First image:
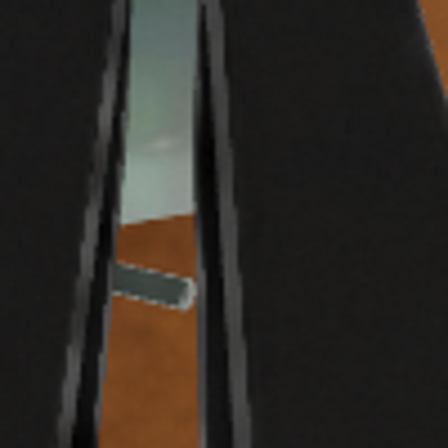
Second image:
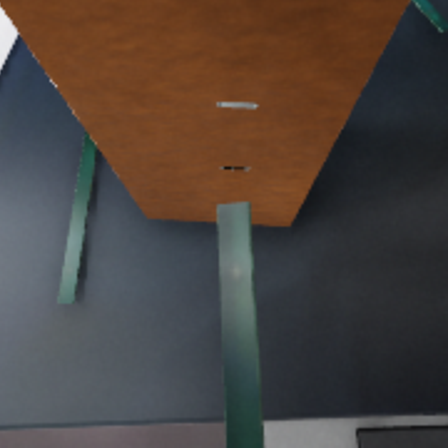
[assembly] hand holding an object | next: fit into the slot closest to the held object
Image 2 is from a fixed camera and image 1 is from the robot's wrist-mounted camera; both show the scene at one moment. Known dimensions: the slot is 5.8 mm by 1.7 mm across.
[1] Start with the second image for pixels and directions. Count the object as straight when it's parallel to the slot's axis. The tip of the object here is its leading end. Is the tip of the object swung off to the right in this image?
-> No.
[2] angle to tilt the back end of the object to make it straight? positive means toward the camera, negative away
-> +7°
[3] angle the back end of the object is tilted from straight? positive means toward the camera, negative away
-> -7°
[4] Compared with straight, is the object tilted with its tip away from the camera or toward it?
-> It's tilted with its tip toward the camera.
